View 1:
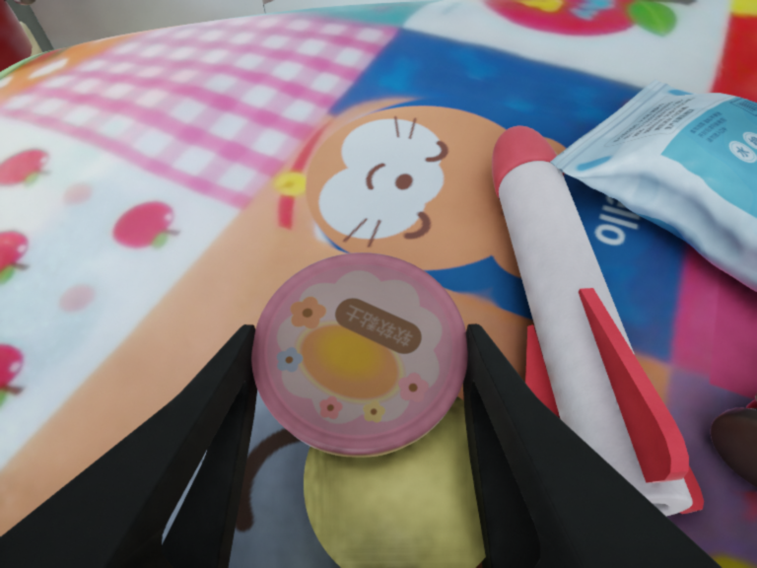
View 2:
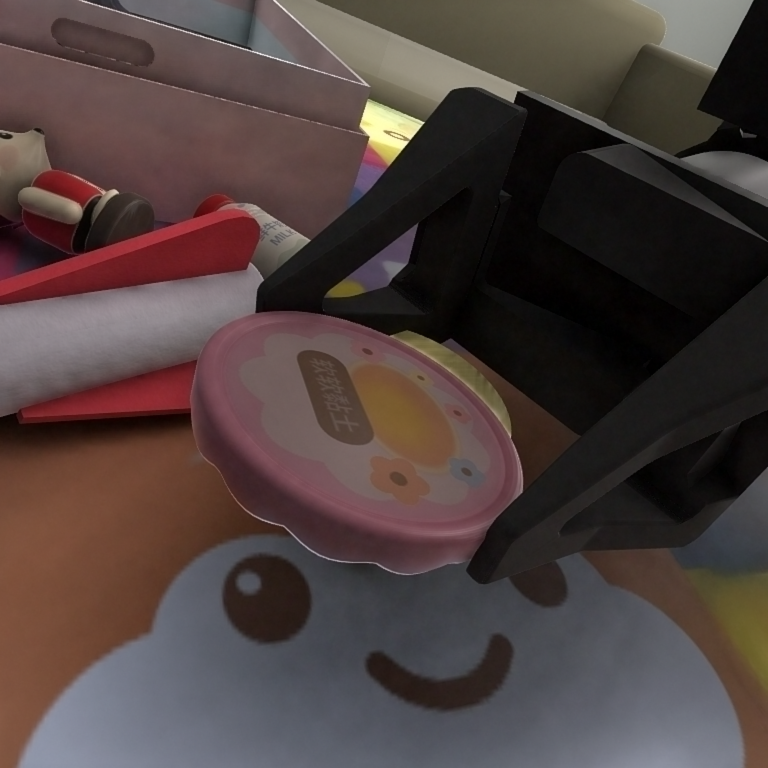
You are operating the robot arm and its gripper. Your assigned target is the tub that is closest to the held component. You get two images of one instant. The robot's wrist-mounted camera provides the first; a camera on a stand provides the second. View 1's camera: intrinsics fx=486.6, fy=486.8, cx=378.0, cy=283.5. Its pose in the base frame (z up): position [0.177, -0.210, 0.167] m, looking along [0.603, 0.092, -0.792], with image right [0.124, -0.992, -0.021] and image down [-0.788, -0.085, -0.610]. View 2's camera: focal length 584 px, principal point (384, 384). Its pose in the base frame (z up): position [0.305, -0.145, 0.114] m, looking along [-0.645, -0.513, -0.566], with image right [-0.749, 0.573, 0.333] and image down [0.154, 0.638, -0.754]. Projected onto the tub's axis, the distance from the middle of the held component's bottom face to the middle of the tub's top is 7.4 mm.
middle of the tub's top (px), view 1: (405, 473)
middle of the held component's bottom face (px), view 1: (361, 352)
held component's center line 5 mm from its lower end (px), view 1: (360, 345)
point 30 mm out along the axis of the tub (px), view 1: (408, 429)
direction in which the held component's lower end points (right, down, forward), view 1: [0.01, 0.51, 0.86]
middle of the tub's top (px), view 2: (407, 388)
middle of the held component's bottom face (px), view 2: (354, 439)
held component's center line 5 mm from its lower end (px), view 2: (365, 418)
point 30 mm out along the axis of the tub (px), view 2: (461, 276)
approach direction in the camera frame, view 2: [-0.33, 0.75, 0.57]
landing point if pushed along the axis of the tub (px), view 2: (341, 468)
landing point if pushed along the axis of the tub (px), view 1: (362, 365)
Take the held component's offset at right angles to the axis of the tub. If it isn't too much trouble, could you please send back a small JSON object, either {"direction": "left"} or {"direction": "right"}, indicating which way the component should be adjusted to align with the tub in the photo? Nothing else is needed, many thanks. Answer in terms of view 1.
{"direction": "right"}
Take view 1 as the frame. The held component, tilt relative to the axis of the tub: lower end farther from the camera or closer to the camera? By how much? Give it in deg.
7 deg farther
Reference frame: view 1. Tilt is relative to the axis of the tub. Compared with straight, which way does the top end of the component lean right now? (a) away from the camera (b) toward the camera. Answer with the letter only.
b
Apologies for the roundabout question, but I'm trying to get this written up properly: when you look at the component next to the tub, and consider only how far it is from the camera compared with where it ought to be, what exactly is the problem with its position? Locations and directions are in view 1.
It's too far from the camera
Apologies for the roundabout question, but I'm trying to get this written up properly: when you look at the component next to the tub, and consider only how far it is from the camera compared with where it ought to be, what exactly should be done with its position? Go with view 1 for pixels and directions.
Move it closer to the camera
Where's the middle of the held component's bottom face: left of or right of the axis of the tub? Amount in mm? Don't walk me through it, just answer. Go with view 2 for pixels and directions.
5 mm left
